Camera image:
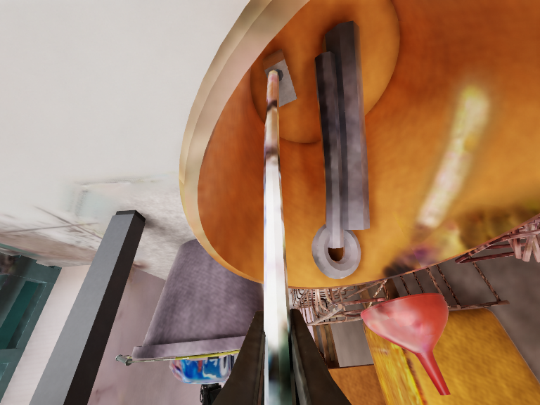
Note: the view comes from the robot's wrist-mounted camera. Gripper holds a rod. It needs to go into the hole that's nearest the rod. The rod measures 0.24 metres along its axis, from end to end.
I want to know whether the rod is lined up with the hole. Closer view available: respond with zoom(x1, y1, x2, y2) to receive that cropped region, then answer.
zoom(230, 20, 330, 120)
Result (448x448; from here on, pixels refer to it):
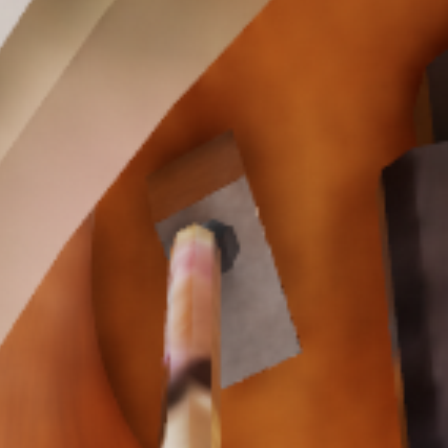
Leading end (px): (195, 251)
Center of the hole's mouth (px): (212, 249)
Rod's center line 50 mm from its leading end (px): (198, 387)
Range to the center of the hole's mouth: 21.6 cm
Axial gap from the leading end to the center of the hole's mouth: 1.3 mm
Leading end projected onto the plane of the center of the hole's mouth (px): (194, 248)

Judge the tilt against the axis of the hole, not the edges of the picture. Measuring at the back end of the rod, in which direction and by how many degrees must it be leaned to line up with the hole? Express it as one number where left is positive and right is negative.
-5°

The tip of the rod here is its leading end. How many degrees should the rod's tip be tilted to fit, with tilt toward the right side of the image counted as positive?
-5°

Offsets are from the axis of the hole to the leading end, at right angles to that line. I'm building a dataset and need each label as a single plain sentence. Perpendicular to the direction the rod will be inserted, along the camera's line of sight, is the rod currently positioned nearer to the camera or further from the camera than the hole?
It is positioned nearer to the camera.

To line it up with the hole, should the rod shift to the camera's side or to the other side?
the other side

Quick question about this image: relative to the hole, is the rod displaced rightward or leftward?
It's displaced leftward.

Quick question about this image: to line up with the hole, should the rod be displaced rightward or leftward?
It should be displaced rightward.
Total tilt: 5°
